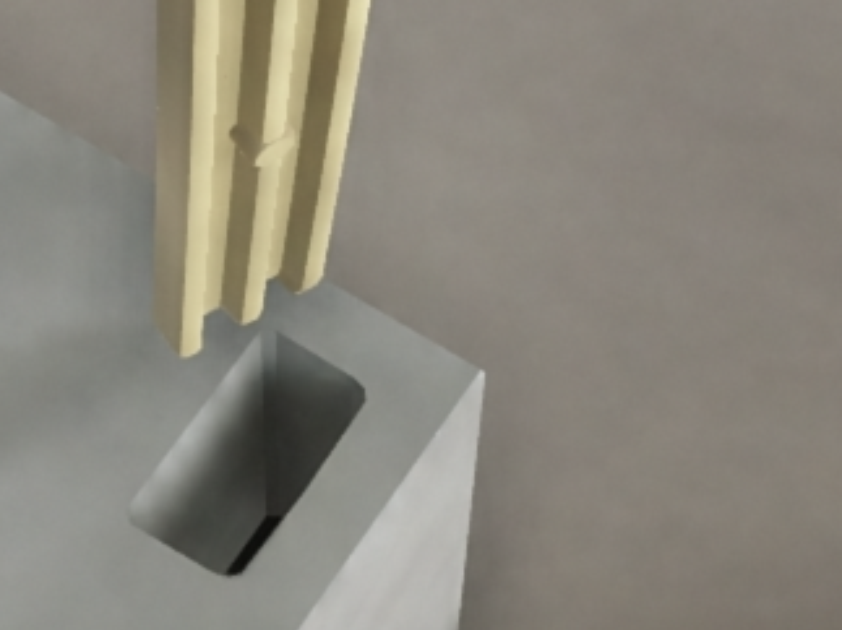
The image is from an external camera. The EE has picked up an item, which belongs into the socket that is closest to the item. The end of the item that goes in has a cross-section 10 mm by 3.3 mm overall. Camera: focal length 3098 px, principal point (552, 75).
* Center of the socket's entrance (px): (250, 452)
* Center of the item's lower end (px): (237, 304)
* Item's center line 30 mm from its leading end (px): (264, 55)
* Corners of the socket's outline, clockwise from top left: (264, 324), (377, 390), (235, 587), (119, 517)
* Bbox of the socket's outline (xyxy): [119, 324, 377, 587]
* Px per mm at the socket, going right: 17.6
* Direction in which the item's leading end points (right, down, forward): [-0.13, 0.46, 0.88]
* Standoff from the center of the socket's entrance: 8.0 mm
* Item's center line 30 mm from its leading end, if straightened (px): (225, 10)
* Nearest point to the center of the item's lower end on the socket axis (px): (248, 391)
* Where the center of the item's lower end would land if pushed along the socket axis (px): (240, 368)

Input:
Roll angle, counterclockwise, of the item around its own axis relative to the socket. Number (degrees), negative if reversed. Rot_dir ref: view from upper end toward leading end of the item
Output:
-24

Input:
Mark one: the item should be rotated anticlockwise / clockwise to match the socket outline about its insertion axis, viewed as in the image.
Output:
anticlockwise

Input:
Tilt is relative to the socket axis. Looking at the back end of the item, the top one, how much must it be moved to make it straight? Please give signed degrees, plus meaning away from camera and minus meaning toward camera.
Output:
+5°

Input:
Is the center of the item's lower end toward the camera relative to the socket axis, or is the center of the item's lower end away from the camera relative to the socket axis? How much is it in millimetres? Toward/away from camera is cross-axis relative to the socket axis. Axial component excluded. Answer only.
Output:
Away, 5.4 mm

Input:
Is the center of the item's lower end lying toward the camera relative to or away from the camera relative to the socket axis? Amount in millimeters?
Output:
Away, 5.4 mm

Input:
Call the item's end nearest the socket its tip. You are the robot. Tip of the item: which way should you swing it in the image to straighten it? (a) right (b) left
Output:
a

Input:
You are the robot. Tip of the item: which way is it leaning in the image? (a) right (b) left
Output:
b

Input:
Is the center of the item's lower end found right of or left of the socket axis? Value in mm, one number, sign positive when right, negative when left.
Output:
-0.4
